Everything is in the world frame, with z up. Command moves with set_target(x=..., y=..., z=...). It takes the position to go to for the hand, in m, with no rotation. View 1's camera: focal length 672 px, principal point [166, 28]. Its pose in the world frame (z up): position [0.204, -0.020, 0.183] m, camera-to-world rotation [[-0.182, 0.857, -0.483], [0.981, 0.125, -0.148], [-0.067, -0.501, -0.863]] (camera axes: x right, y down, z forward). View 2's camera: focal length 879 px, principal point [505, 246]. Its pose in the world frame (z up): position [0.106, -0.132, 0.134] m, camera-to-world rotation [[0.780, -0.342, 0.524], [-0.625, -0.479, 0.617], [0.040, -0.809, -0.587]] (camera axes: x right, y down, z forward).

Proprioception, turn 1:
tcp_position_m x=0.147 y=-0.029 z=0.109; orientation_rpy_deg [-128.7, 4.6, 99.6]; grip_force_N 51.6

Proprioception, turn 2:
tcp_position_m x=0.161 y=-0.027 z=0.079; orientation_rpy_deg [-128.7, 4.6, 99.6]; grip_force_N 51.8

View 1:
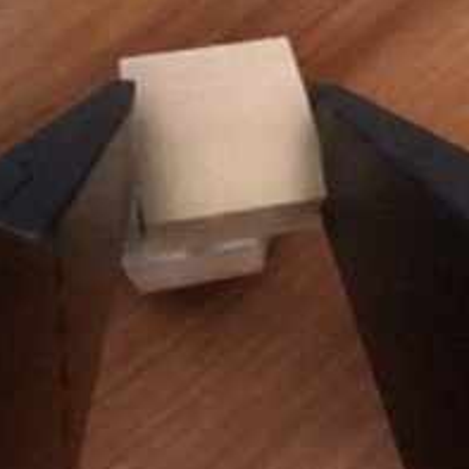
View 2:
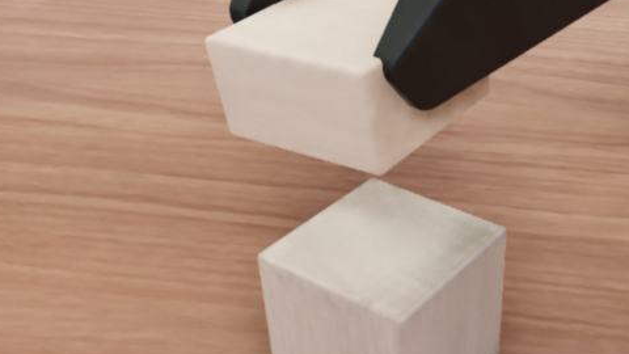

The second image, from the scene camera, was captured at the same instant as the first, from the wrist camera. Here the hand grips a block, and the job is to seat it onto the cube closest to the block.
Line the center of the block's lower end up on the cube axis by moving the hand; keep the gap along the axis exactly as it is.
set_target(x=0.160, y=-0.034, z=0.079)
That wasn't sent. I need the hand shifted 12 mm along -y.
set_target(x=0.161, y=-0.039, z=0.079)
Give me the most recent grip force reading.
51.8 N
